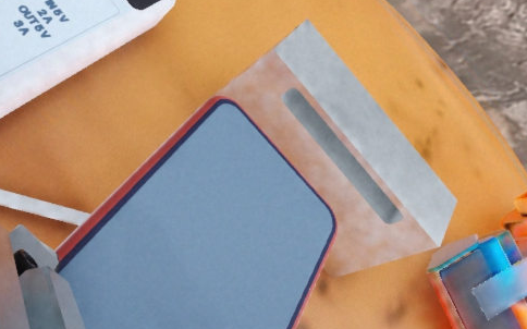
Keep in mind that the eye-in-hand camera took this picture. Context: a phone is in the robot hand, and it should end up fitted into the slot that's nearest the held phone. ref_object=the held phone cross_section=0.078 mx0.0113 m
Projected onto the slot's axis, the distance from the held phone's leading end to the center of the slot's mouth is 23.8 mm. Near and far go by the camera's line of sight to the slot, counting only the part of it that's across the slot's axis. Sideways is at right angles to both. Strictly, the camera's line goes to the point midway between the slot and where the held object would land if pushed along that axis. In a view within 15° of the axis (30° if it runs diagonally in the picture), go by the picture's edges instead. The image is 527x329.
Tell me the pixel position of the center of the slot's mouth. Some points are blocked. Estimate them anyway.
[342, 157]
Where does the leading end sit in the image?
[278, 158]
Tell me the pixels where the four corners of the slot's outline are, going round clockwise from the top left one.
[278, 96], [294, 85], [406, 218], [386, 225]
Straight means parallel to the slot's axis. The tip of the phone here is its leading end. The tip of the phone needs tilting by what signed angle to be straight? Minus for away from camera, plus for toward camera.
+6°
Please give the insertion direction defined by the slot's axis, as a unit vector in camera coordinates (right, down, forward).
[0.47, -0.47, 0.74]
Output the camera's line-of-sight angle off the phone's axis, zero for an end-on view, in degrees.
43
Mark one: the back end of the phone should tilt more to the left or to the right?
left
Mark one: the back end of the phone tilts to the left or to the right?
right
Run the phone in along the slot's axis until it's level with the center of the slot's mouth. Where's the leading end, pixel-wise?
[303, 127]
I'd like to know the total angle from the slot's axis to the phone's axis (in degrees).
7
